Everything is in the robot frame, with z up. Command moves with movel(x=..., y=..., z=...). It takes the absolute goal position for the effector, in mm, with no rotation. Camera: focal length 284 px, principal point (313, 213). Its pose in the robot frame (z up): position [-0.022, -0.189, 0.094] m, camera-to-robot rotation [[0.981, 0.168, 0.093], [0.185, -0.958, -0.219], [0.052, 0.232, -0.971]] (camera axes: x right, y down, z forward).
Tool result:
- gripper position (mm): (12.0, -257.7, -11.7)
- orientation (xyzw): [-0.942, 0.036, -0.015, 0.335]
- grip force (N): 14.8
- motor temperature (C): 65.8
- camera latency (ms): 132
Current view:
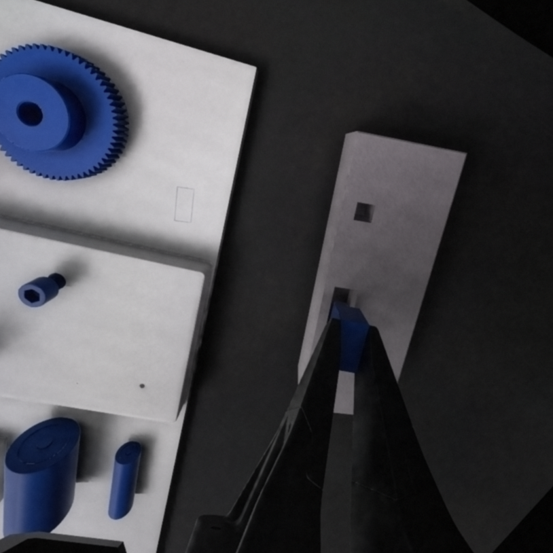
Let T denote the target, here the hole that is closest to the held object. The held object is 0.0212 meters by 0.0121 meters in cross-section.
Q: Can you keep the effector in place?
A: movel(x=12.0, y=-257.7, z=-11.7)
